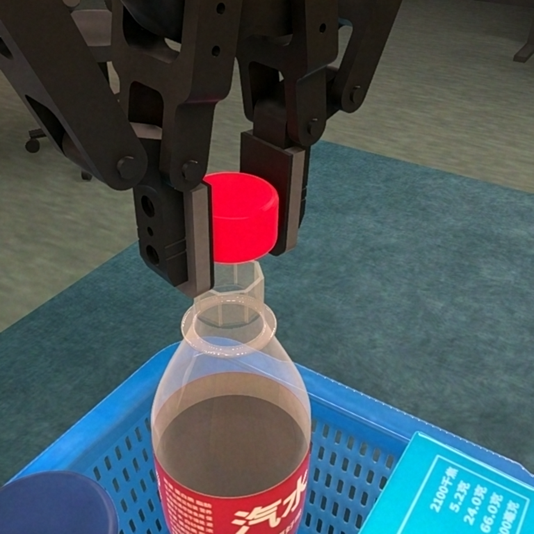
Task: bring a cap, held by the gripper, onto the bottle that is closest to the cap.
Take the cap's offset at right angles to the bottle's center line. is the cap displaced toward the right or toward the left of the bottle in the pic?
toward the right

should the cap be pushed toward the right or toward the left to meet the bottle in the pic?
toward the left

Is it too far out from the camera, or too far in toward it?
Too far out from the camera, 1 mm.

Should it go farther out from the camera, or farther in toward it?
Farther in toward the camera, 1 mm.
